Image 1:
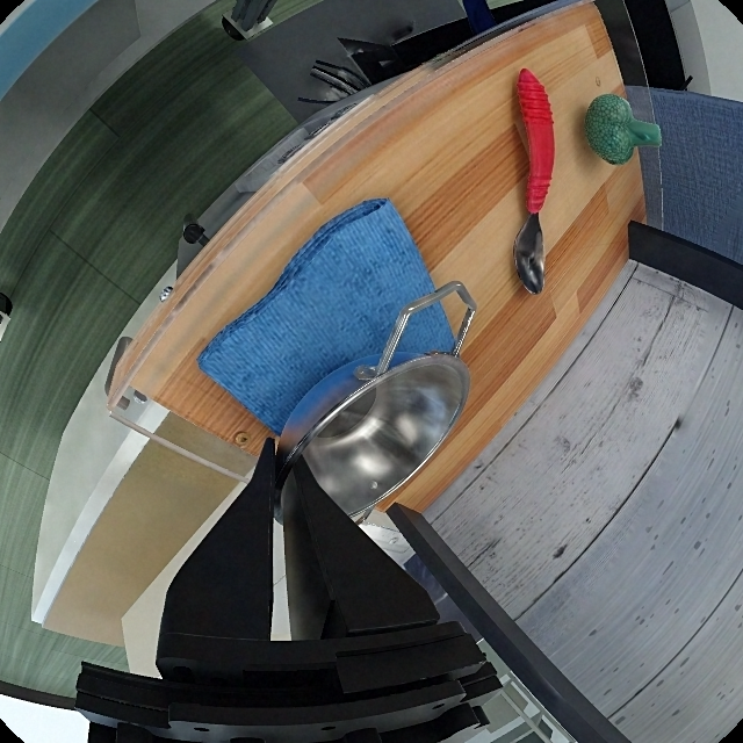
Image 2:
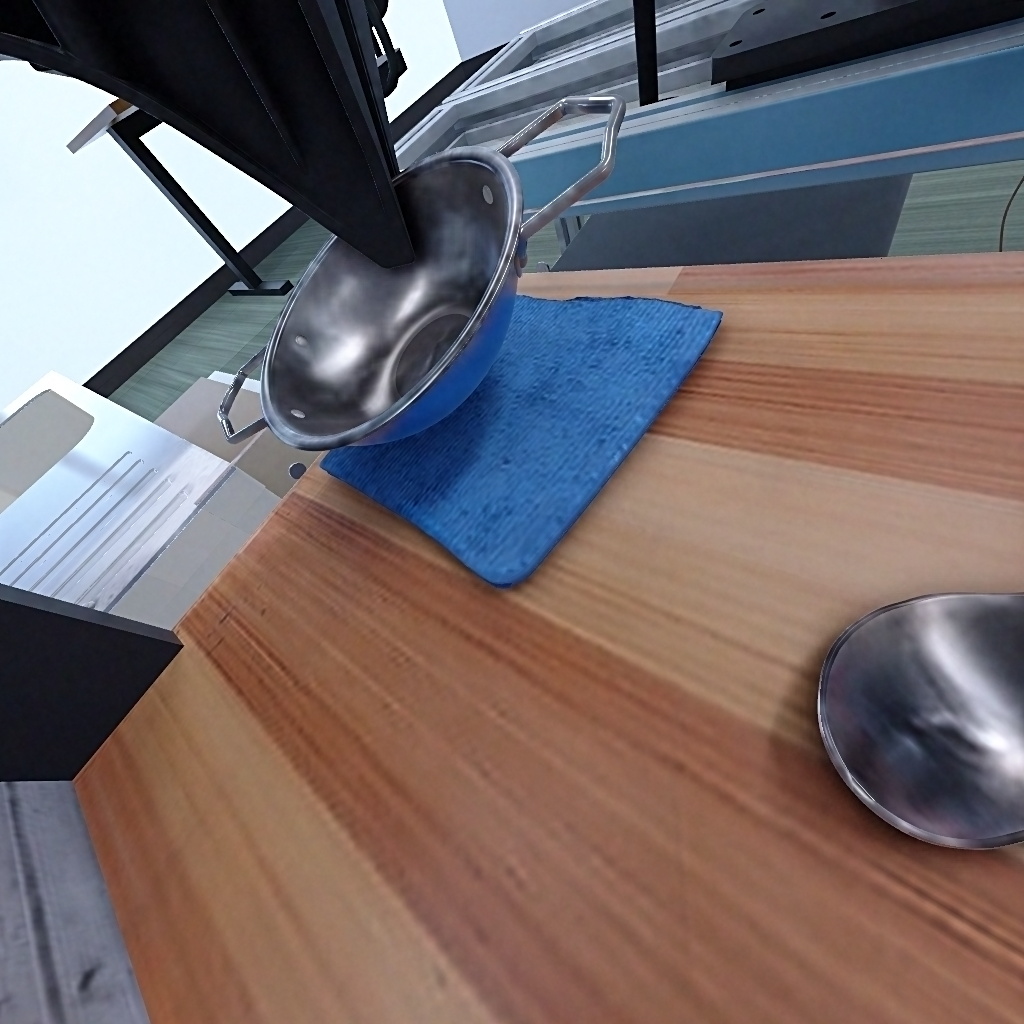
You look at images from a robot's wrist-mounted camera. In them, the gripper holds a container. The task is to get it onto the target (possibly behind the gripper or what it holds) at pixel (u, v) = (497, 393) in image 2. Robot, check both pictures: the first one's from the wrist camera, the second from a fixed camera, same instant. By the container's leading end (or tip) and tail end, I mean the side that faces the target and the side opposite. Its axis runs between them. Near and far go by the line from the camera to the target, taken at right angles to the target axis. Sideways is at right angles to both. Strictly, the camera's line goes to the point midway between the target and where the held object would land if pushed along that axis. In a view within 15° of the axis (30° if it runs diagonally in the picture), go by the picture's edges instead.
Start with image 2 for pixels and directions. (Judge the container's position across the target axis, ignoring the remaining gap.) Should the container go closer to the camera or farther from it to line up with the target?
Closer
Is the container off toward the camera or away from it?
away
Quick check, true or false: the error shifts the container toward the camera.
False
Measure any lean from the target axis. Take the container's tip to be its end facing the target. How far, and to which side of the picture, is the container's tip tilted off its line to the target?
13° to the right
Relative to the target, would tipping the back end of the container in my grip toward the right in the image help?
Yes
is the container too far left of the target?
yes
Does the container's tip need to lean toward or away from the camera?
It needs to lean toward the camera.
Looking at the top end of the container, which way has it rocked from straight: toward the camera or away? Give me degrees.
Toward the camera, 6°
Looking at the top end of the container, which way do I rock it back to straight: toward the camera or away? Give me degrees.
Away from the camera, 6°
